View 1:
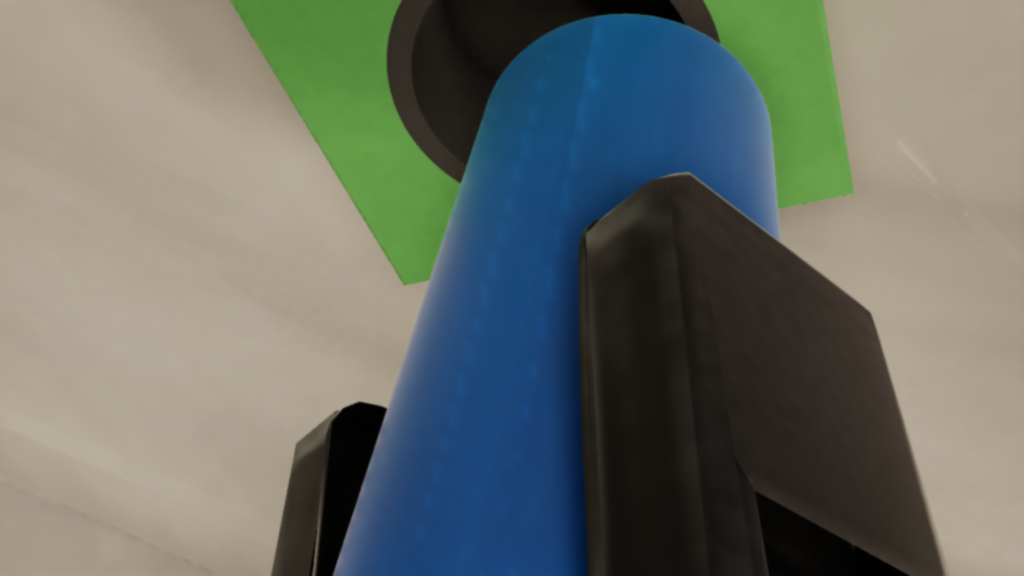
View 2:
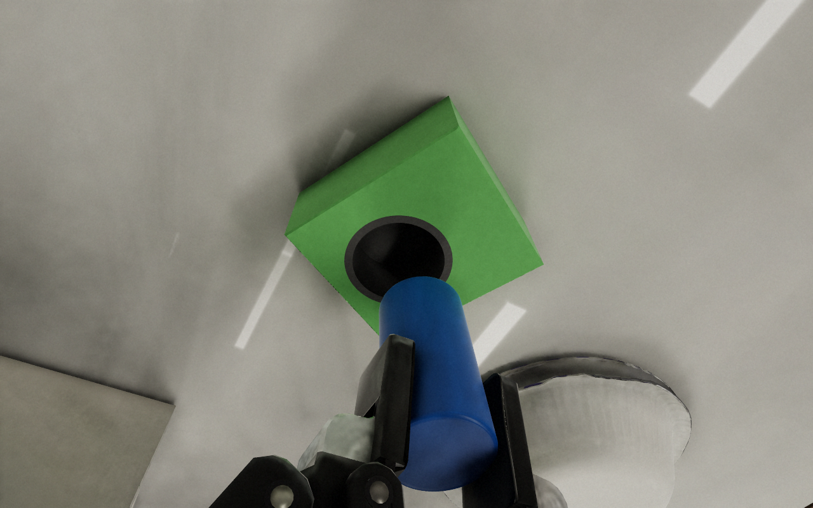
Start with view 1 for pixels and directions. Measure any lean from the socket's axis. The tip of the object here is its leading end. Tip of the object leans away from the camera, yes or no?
Yes

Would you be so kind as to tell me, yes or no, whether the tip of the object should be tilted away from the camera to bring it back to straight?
No

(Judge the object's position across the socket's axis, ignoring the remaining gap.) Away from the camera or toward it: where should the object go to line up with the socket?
Away from it

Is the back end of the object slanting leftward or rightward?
It slants leftward.

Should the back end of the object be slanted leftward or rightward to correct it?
It should be slanted rightward.

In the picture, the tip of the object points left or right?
right

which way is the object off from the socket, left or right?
right

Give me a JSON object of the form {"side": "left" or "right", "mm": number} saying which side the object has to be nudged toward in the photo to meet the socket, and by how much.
{"side": "left", "mm": 8.6}

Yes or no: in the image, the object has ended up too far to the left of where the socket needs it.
No
